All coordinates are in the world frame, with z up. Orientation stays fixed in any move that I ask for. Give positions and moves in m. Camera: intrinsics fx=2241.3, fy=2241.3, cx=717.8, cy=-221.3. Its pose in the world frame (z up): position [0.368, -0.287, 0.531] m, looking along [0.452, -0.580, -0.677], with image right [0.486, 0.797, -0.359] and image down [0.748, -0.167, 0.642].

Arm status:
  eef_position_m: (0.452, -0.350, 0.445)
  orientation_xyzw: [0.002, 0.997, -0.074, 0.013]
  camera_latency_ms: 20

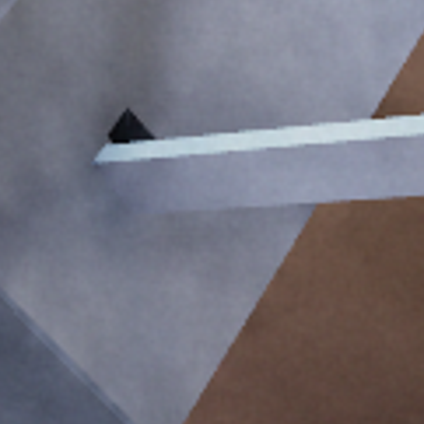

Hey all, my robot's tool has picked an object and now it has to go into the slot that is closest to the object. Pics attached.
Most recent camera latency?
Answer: 20 ms
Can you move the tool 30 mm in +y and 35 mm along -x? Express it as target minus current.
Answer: (-0.035, 0.030, 0.000)
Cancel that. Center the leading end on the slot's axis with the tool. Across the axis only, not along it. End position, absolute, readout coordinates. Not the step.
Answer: (0.452, -0.350, 0.442)
